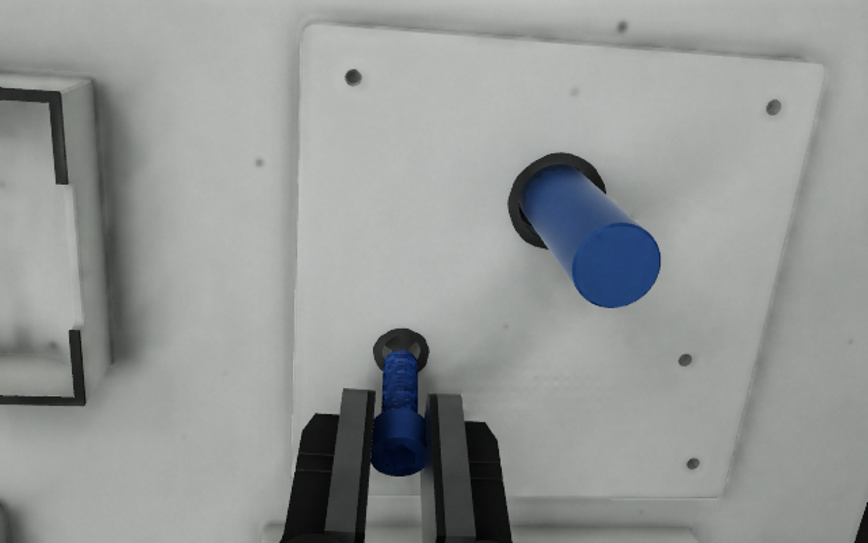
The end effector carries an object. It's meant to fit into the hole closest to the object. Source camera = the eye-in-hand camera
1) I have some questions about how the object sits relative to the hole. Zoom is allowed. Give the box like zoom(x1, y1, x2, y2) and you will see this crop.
zoom(340, 300, 500, 460)
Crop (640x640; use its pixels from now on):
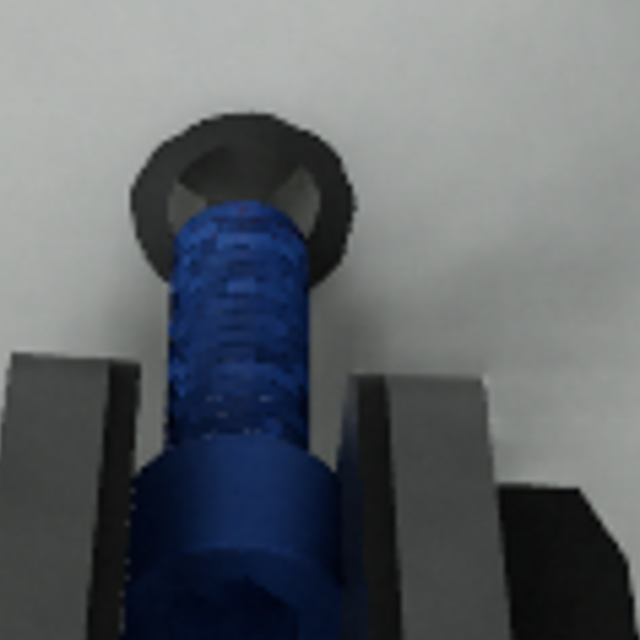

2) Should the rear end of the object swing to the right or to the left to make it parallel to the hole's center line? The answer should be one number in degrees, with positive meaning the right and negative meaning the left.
5

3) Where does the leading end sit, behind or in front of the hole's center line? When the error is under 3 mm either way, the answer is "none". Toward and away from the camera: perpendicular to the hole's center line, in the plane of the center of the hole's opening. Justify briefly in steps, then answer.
Leading end at (240, 252), hole at (244, 211)
Gap along the axis ≈ 1.5 mm
Pushed straight in, it lands at (239, 240)
Its miss has a component of 27.7 px away from the viewer
Scale that way ≈ 15.48 px/mm
Offset = 27.7 / 15.48 = 1.8 mm
So: none

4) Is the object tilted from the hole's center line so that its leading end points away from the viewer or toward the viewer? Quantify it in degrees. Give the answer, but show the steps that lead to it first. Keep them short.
Leading end at (240, 252)
20 mm back along its center line: (236, 513)
If it were straight, that would be at (261, 429)
The difference has a component of 88.0 px away from the viewer
At about 16.68 px/mm, that's 88.0 / 16.68 = 5.3 mm
Its rear end leans asin(5.3 / 20) = 15° that way, so its leading end points toward the viewer
So: 15° toward

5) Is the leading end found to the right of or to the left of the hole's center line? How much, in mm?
0.5 mm left

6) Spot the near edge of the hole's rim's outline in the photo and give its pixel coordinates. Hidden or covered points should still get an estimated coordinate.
(235, 142)

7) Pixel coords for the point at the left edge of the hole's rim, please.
(167, 221)

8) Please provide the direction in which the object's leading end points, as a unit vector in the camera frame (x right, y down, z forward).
[-0.02, -0.59, 0.80]
